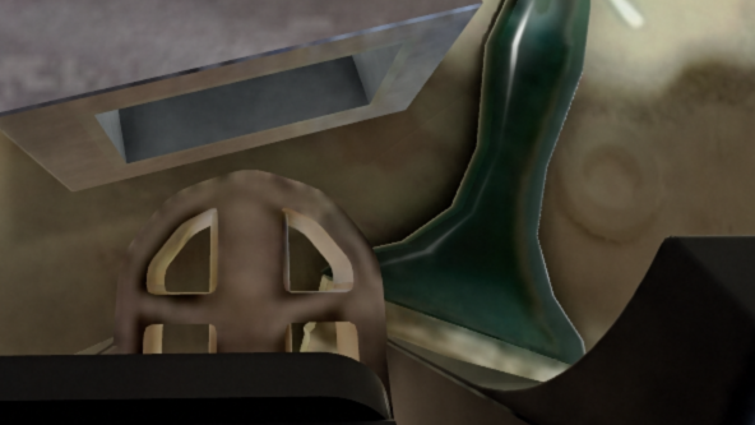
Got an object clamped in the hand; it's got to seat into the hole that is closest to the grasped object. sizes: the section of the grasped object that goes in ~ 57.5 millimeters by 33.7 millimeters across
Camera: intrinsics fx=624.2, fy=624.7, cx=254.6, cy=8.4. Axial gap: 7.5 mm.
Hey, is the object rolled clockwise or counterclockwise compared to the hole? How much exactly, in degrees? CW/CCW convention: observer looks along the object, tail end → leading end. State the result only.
Counterclockwise, 1°
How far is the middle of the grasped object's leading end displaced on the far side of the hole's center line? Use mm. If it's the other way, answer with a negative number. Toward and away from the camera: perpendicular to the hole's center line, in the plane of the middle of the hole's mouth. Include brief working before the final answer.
Leading end at (248, 181), hole at (252, 109)
Gap along the axis ≈ 7.5 mm
Pushed straight in, it lands at (241, 153)
Its miss has a component of 39.5 px away from the camera
Scale that way ≈ 1.15 px/mm
Offset = 39.5 / 1.15 = 34.3 mm
Final answer: 34.3
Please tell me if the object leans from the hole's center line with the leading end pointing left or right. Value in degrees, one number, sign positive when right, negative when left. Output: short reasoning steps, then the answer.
Leading end at (248, 181)
30 mm back along its center line: (249, 309)
If it were straight, that would be at (279, 305)
The difference has a component of 30.2 px left
At about 4.21 px/mm, that's 30.2 / 4.21 = 7.2 mm
Its tail end leans asin(7.2 / 30) = 14° that way, so its leading end points right
Final answer: 14
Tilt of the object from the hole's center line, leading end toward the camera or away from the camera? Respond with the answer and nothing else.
Toward
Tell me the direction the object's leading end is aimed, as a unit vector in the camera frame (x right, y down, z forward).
[-0.01, -0.91, 0.41]
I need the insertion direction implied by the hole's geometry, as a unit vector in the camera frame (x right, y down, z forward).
[-0.25, -0.86, 0.45]
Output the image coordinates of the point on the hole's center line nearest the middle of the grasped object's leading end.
(261, 142)
